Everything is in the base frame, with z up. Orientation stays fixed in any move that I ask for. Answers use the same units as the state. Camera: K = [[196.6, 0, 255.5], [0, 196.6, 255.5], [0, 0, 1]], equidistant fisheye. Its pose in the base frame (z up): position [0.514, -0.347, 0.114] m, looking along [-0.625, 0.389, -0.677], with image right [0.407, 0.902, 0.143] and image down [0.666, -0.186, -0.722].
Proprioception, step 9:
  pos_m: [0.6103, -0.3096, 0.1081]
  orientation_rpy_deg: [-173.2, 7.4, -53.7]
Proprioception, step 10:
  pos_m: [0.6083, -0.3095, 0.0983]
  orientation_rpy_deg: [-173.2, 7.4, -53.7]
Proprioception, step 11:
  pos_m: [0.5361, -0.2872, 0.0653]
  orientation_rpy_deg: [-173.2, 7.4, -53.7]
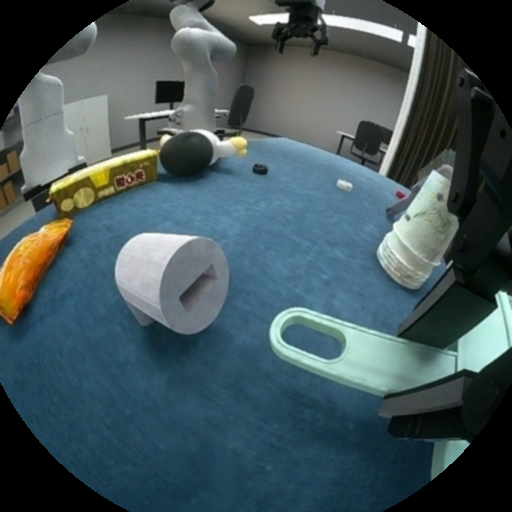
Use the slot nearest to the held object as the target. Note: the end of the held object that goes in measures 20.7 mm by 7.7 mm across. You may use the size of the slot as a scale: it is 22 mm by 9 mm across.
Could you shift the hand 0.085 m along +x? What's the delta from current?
[0.0850, 0.0000, 0.0000]
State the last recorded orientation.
[-173.2, 7.4, -53.7]
